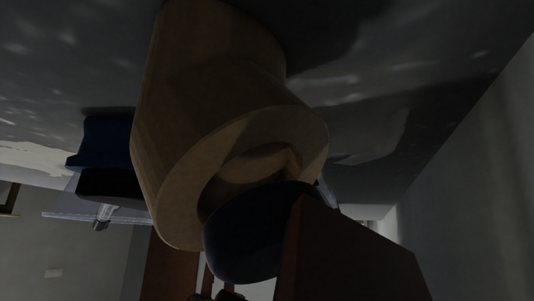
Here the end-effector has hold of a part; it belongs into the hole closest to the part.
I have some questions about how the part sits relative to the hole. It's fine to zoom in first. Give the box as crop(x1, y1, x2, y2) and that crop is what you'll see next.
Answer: crop(130, 51, 380, 301)
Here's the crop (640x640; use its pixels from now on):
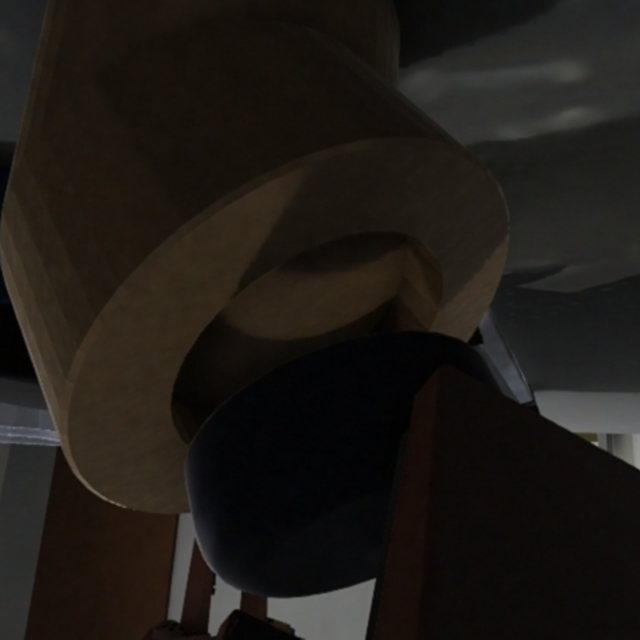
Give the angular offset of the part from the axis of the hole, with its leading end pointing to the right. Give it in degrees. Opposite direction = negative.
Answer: 12
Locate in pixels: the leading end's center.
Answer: (341, 427)
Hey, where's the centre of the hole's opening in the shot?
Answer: (318, 354)
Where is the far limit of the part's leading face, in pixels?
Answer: (377, 478)
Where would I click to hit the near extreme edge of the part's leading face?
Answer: (290, 354)
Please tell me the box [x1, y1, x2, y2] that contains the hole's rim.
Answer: [171, 231, 442, 457]
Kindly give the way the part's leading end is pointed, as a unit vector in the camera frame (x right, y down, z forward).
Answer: [-0.33, -0.71, 0.63]
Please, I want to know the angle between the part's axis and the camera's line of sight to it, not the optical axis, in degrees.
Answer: 64°
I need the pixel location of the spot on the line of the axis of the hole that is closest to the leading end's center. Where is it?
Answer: (359, 412)
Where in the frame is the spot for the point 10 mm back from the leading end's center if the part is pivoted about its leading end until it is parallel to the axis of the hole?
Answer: (392, 504)
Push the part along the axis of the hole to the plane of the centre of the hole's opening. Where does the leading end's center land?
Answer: (302, 368)
